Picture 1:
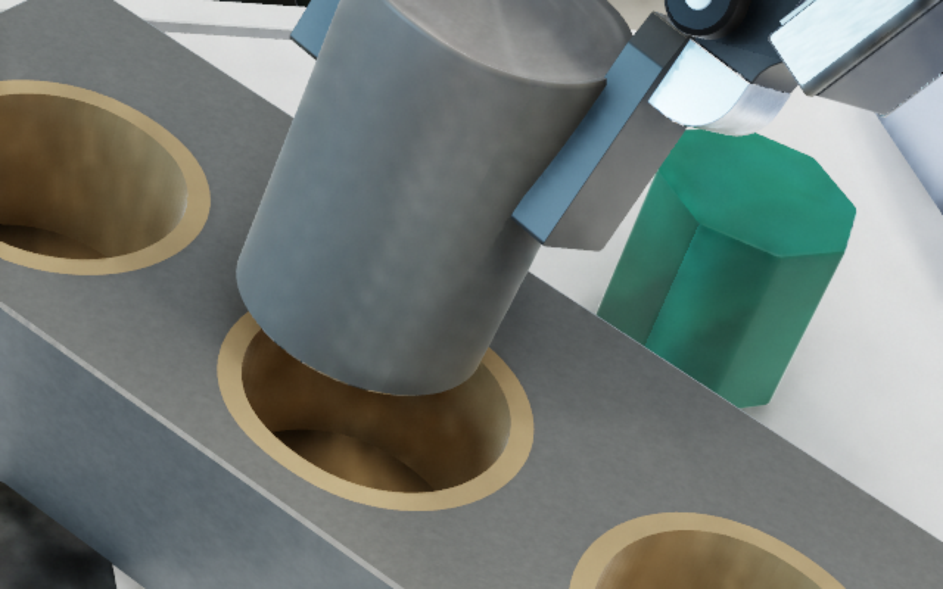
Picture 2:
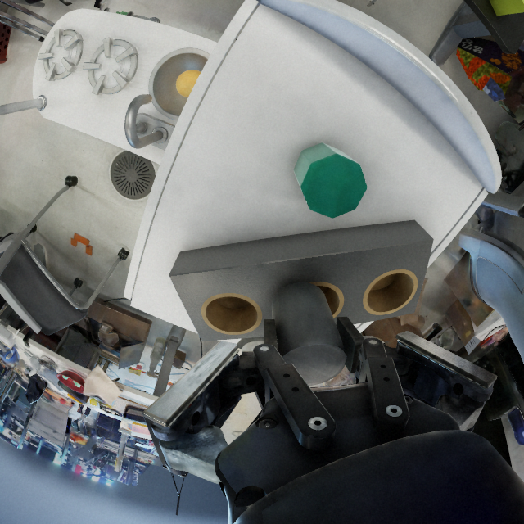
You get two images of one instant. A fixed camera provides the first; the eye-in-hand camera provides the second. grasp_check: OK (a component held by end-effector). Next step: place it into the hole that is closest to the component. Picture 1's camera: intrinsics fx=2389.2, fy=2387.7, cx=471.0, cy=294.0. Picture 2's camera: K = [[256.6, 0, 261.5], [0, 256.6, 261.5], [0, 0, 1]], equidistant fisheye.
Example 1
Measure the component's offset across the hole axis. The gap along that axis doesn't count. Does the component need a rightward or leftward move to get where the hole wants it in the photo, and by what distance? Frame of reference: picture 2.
Rightward, 11.0 mm
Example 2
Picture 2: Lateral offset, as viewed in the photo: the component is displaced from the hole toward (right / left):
Left
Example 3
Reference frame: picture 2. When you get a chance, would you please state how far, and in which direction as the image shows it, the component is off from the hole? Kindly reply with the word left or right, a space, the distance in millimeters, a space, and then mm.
left 11.0 mm
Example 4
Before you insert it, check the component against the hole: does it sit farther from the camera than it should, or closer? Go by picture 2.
Closer
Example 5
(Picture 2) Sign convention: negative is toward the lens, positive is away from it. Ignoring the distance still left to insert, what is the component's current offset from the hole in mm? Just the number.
-9.6
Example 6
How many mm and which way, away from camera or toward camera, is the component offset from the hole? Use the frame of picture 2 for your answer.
9.6 mm toward the camera.
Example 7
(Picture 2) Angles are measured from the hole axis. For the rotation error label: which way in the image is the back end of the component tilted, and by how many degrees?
Right, 3°
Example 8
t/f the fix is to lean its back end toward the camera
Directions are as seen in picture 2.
false
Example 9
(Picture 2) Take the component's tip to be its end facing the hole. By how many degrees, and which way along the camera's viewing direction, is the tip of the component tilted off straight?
6° away from the camera
